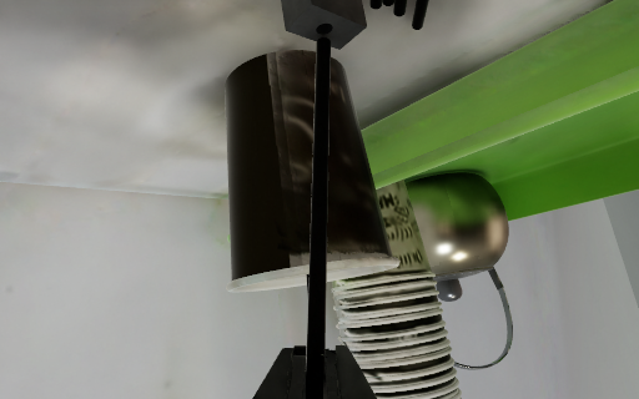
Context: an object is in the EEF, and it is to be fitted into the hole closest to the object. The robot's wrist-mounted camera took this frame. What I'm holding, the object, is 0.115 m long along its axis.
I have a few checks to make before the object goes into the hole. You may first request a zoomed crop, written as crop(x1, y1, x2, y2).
crop(250, 0, 420, 170)
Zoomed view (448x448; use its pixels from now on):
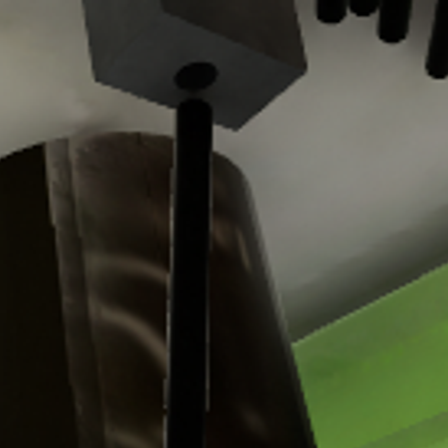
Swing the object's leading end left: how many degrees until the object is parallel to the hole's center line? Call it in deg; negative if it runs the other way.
9.3
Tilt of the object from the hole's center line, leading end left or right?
Right
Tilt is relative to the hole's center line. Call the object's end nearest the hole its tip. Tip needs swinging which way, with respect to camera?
Toward the camera.
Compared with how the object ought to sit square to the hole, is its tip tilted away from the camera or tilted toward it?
Away from the camera
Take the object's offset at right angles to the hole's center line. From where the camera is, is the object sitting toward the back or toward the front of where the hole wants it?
back
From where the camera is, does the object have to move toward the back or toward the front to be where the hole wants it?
front
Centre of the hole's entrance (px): [196, 76]
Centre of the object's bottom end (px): [193, 112]
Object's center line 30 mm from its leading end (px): [187, 358]
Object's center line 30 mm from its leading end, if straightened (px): [236, 363]
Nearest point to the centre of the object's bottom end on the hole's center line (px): [199, 95]
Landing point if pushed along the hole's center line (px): [190, 93]
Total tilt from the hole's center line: 10.5°
